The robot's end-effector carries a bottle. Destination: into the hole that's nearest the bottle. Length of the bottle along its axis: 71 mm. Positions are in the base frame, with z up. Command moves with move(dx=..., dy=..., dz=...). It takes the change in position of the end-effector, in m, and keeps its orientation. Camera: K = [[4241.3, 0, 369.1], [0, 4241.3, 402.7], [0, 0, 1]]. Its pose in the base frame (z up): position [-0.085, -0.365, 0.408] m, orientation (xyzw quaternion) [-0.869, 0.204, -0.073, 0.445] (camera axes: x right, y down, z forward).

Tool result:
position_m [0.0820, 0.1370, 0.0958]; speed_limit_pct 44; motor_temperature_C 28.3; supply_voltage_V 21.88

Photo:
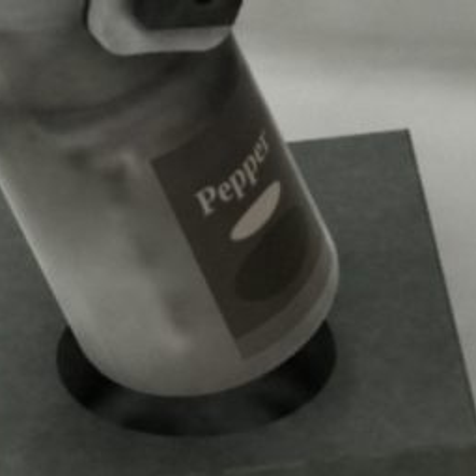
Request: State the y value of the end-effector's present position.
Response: 0.1370 m
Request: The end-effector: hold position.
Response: move(dx=0.0000, dy=0.0000, dz=0.0000)
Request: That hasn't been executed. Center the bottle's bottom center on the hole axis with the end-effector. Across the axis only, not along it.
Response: move(dx=-0.0033, dy=-0.0007, dz=0.0000)
